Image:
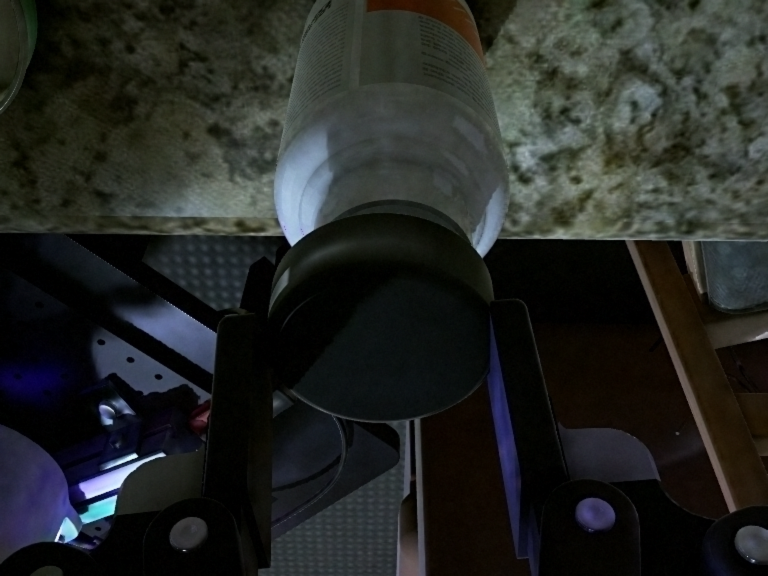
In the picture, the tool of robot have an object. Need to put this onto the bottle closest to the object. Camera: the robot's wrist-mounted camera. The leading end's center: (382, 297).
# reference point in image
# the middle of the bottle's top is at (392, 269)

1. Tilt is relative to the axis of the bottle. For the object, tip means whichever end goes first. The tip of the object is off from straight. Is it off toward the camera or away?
toward

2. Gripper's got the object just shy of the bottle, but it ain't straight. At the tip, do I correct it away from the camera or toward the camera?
Away

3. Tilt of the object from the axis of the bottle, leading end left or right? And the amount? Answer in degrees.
Left, 0.6°

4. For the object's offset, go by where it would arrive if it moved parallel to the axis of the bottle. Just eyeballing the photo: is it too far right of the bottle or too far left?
It's too far left.

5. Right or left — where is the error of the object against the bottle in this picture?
Left
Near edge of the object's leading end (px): (381, 210)
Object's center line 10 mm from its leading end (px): (382, 337)
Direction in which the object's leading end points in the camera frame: [-0.01, -0.69, 0.73]
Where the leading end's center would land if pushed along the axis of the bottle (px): (382, 269)
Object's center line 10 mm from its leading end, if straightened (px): (381, 334)
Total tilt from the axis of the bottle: 4.1°
